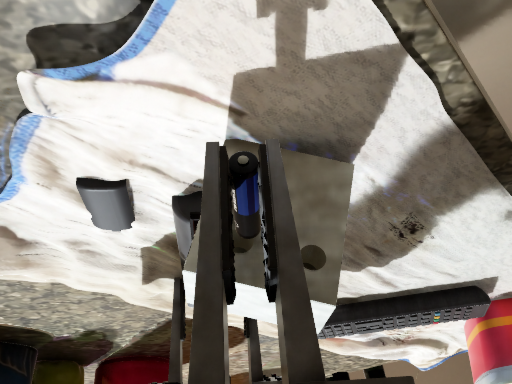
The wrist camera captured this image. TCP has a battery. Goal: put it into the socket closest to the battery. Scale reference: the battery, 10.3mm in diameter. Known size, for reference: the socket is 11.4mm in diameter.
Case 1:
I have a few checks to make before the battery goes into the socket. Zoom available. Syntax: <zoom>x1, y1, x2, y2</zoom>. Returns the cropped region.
<zoom>170, 150, 290, 270</zoom>
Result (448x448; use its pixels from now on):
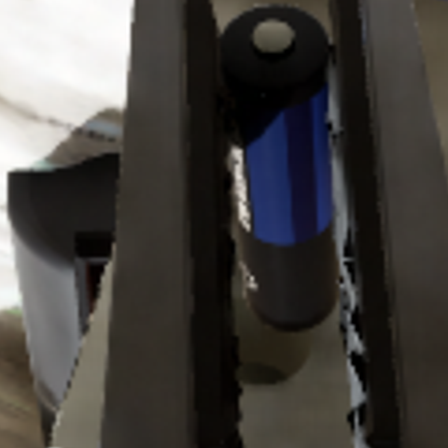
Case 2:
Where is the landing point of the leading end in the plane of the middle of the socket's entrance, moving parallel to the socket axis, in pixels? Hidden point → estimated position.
(288, 324)
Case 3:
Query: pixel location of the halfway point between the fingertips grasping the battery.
(274, 63)
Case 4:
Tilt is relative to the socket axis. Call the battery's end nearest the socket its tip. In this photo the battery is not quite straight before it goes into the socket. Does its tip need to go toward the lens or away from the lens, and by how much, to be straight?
Away from the lens, 3°
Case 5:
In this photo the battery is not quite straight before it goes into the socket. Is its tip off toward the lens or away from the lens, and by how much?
Toward the lens, 3°
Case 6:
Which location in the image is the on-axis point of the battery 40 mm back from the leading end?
(274, 65)
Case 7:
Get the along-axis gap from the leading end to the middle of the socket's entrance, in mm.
6.9 mm
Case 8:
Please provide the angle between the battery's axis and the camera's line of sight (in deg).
31°
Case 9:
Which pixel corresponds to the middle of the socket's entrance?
(260, 338)
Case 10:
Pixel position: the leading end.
(292, 295)
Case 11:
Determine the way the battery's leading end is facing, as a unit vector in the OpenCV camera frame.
[0.03, 0.58, 0.81]
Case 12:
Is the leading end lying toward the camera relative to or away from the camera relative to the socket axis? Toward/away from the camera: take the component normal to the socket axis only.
Away
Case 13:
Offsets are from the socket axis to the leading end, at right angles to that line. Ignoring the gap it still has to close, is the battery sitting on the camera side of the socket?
No
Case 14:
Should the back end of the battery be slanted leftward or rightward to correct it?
It should be slanted rightward.
